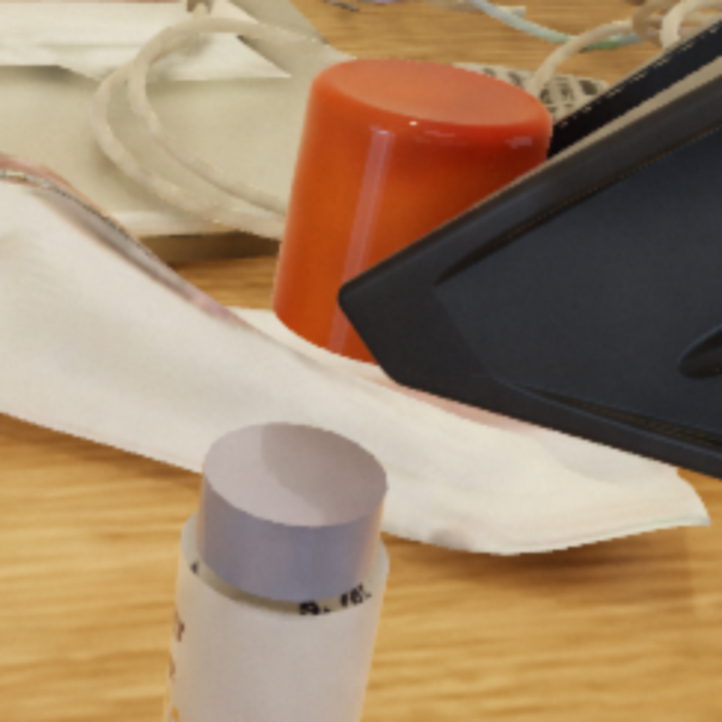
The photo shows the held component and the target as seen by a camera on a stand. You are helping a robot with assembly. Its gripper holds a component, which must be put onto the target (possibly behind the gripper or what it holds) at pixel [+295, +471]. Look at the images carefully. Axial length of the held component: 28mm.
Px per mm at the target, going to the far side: 4.6
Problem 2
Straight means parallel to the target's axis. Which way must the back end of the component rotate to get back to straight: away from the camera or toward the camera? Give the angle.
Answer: Toward the camera, 5°
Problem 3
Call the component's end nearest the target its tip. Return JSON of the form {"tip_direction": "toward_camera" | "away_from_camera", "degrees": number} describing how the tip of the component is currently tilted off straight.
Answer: {"tip_direction": "toward_camera", "degrees": 5}
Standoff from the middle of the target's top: 17.6 mm
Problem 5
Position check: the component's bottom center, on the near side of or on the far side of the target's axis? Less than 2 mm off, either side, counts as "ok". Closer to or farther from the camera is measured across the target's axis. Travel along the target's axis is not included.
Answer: Far side
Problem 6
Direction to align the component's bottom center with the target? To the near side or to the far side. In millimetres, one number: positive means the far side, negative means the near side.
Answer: -8.0
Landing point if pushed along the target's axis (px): (362, 446)
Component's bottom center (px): (385, 319)
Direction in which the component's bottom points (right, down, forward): [-0.10, 0.87, 0.48]
